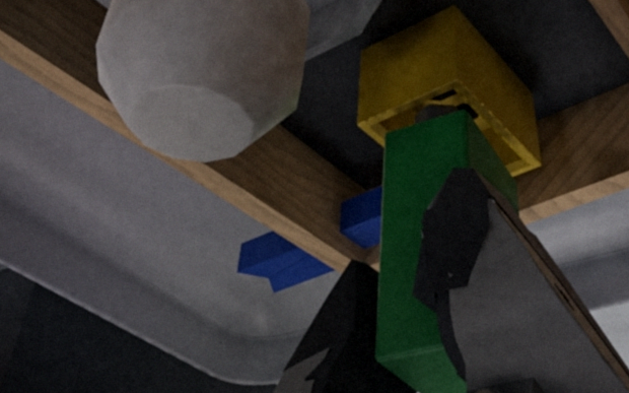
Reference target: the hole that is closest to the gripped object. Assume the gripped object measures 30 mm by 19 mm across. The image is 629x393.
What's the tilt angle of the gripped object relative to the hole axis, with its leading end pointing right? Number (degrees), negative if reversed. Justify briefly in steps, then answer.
Leading end at (450,131)
50 mm back along its center line: (454,347)
If it were straight, that would be at (458,346)
The difference has a component of 3.8 px left
At about 5.5 px/mm, that's 3.8 / 5.5 = 0.7 mm
Its tail end leans asin(0.7 / 50) = 1° that way, so its leading end points right
Final answer: 1

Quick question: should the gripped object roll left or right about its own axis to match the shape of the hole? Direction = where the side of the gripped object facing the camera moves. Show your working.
Across its leading end, its midline runs from (429,137) to (470,125)
Matched to the hole, that would run from (431,138) to (469,123)
So it's rolled about 8° right
Final answer: left

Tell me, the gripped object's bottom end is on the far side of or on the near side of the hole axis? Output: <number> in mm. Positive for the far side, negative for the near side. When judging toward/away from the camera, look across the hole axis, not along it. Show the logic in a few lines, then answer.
Leading end at (450,131), hole at (452,146)
Gap along the axis ≈ 3.1 mm
Pushed straight in, it lands at (449,120)
Its miss has a component of 26.2 px to the near side
Scale that way ≈ 2.72 px/mm
Offset = 26.2 / 2.72 = 9.6 mm
Final answer: -9.6

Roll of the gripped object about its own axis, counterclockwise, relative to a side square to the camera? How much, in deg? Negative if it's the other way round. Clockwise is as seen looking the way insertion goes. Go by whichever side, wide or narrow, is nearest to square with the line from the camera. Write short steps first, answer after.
Across its leading end, its midline runs from (429,137) to (470,125)
Square to the camera, that would run from (427,131) to (472,130)
So it's rolled about 23° counterclockwise
Final answer: 23

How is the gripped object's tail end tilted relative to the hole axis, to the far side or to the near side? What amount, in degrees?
0 deg
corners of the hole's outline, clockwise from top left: (371,126), (454,89), (528,164), (451,194)
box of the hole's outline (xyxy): [371, 89, 528, 194]
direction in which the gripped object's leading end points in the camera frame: [-0.03, -0.77, 0.64]
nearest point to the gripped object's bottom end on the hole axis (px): (453,157)
